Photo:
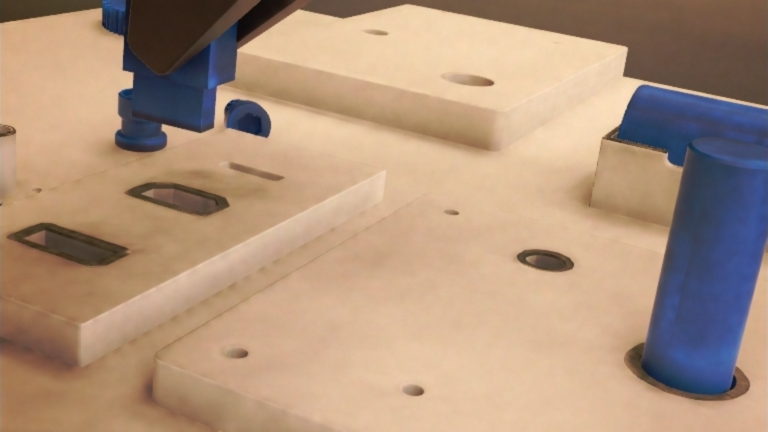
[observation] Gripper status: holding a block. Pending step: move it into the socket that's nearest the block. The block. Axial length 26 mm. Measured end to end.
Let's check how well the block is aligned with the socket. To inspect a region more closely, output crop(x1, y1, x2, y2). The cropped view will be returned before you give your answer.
crop(80, 30, 330, 280)
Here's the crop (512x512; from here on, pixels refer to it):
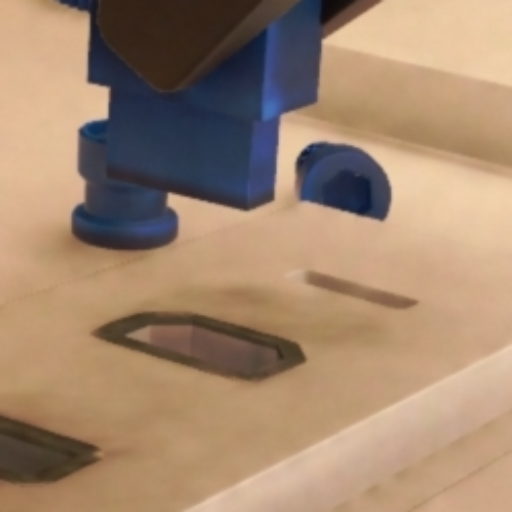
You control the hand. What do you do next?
Move the block 2 mm right and 2 mm to the far side. Then guide it straight in.
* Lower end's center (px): [197, 185]
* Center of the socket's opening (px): [207, 342]
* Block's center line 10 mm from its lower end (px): [202, 95]
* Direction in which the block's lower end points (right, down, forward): [-0.12, 0.93, 0.34]
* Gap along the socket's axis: 19 mm
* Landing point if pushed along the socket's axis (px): [190, 347]
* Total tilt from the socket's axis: 1°
